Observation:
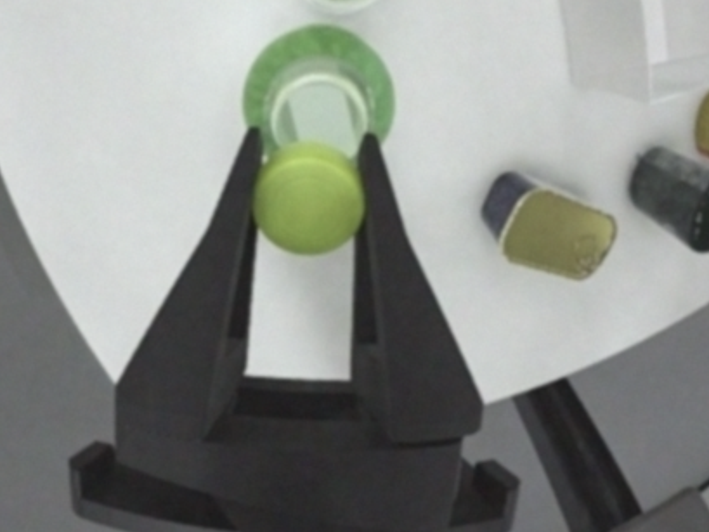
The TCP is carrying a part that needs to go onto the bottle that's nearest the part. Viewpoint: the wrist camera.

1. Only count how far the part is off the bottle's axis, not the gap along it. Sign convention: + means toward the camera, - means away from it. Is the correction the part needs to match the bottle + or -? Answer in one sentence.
The correction is +.

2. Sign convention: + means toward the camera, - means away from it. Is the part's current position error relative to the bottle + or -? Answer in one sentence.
The error is -.

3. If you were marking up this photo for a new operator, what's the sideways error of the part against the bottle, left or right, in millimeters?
Left, 3 mm

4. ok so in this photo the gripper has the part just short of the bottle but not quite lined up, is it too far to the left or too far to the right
too far to the left

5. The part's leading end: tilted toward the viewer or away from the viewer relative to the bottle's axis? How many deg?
1° toward
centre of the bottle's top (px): (319, 129)
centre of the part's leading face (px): (308, 191)
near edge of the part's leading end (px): (307, 140)
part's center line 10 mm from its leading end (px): (308, 206)
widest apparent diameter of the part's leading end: 106 px
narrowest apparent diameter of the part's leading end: 97 px
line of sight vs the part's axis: 23°
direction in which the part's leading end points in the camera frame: [0.03, -0.34, 0.94]

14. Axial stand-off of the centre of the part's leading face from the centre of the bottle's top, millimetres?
Unclear when looking along the axis: roughly 0 to 11 mm. A side view would settle it.
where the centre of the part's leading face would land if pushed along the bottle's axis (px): (309, 182)
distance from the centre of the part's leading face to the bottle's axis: 17 mm
